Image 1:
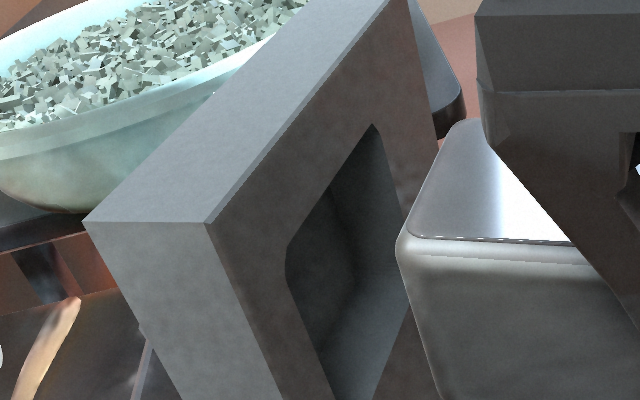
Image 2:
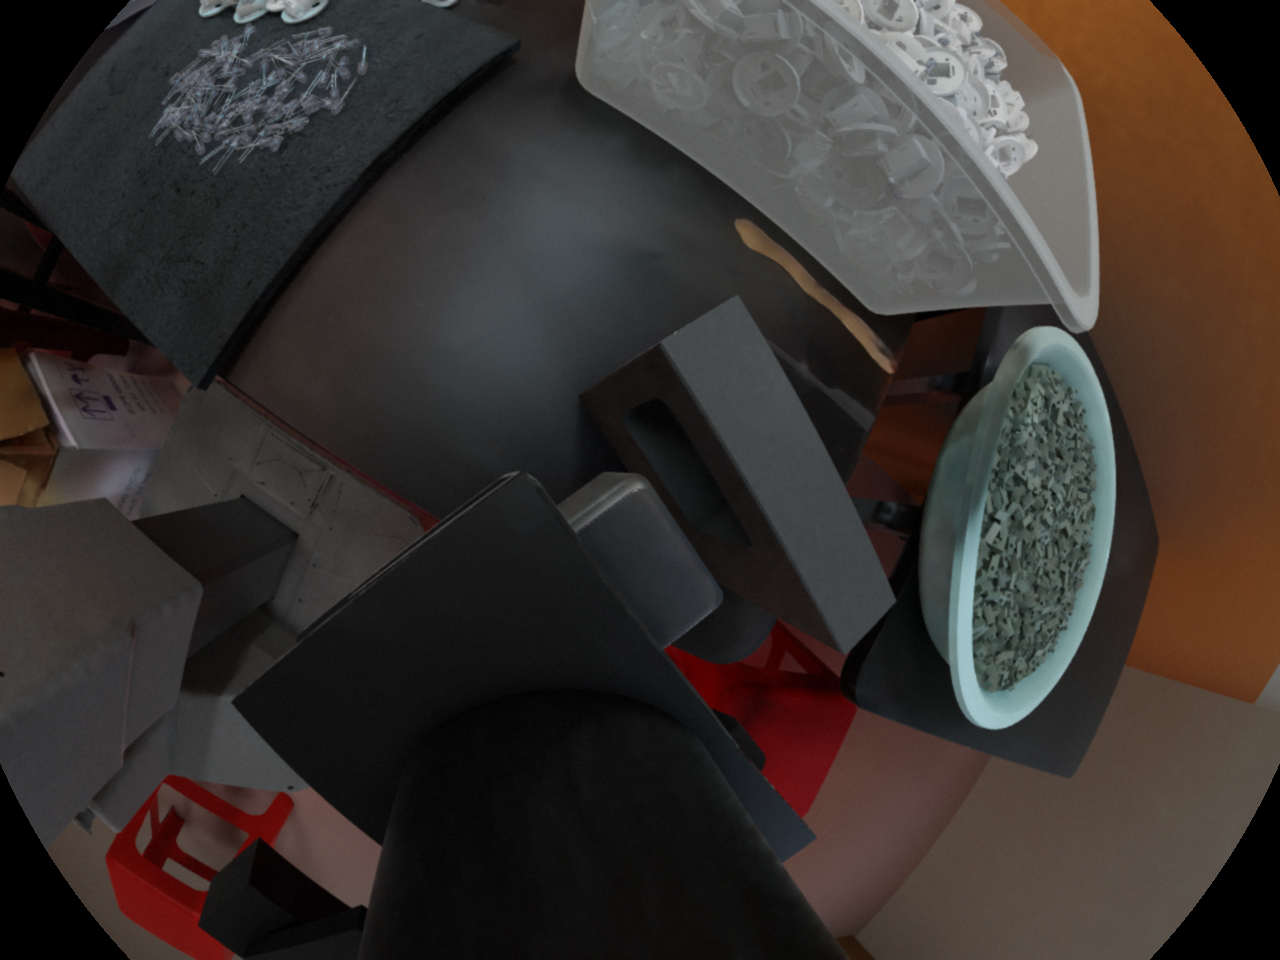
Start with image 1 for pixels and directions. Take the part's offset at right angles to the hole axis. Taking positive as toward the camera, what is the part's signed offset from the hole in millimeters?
-15 mm

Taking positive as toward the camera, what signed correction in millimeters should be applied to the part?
+15 mm

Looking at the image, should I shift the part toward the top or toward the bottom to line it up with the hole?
Shift it toward the bottom of the image.
